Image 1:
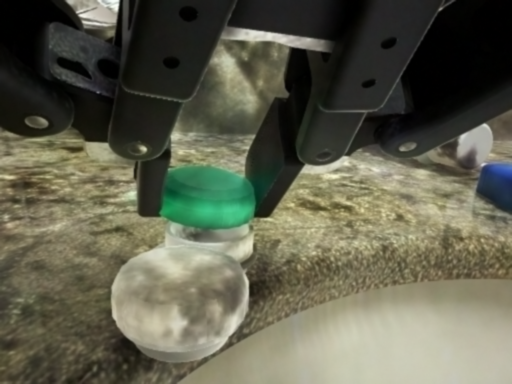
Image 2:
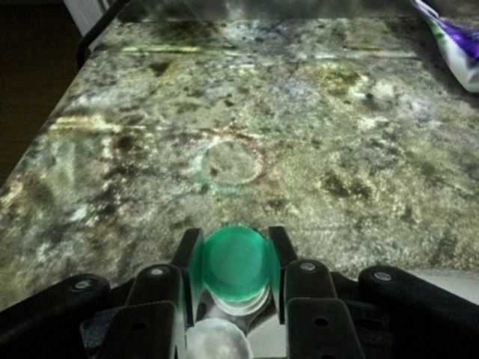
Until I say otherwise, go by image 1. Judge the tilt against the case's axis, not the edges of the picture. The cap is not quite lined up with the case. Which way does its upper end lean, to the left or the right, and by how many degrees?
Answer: To the right, 6°
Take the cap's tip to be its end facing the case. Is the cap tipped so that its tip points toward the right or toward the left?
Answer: Its tip points toward the left.
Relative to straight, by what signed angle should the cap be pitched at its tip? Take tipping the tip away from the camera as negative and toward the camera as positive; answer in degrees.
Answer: +3°
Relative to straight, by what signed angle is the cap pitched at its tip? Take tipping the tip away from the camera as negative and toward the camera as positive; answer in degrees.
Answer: -3°
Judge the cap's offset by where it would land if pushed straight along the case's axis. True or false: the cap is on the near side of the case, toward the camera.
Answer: False
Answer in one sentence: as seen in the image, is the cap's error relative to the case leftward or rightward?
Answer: Its error is leftward.
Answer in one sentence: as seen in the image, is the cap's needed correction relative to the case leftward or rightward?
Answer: Its needed correction is rightward.
